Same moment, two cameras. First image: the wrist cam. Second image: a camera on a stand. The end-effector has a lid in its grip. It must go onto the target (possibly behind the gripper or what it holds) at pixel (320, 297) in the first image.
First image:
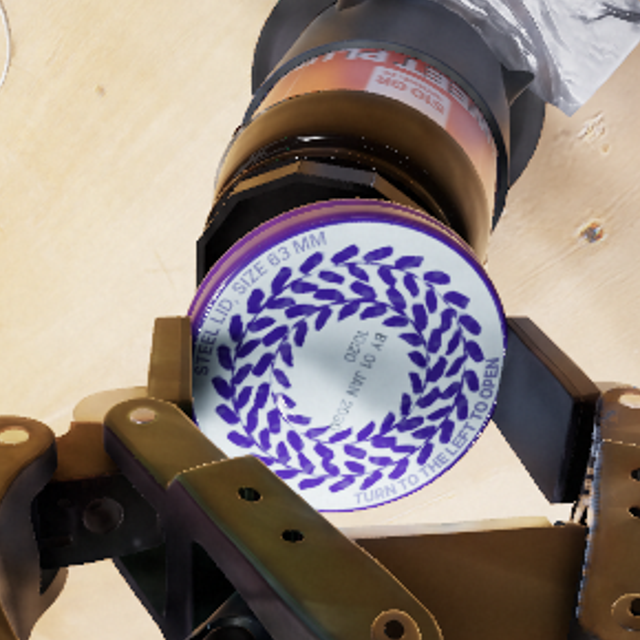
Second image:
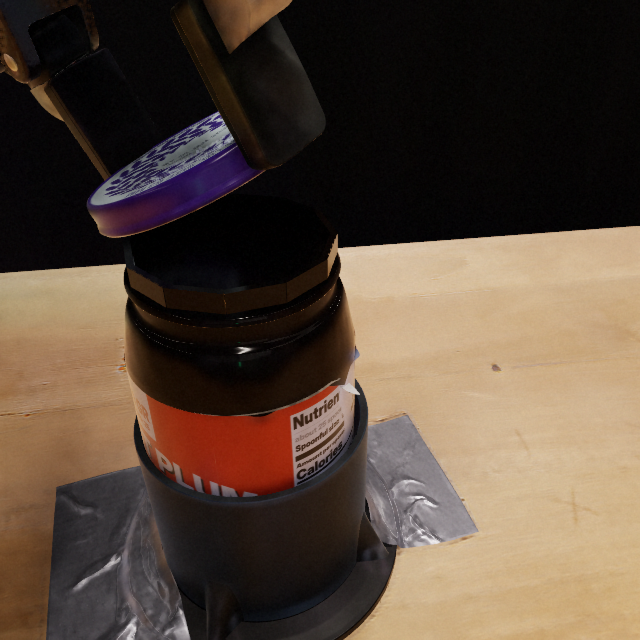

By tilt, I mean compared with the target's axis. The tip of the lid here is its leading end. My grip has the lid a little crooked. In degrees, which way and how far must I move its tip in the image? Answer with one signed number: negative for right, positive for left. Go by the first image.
-17.3°
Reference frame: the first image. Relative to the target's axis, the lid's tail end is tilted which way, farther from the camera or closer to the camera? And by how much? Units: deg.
closer, 17.4 deg
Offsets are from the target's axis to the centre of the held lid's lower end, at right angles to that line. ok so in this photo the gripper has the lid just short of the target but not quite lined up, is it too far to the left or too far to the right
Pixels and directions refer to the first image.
too far to the right
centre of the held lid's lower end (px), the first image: [344, 359]
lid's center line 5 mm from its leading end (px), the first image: [349, 370]
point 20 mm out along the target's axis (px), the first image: [298, 352]
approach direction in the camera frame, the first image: [0.37, -0.52, 0.77]
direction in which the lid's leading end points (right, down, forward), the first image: [0.02, -0.35, 0.94]
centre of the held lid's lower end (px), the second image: [209, 169]
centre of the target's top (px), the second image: [230, 236]
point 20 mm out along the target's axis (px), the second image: [223, 167]
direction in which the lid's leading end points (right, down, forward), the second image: [0.42, 0.77, 0.48]
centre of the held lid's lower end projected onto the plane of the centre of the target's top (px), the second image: [215, 224]
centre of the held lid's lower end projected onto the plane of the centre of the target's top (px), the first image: [359, 313]
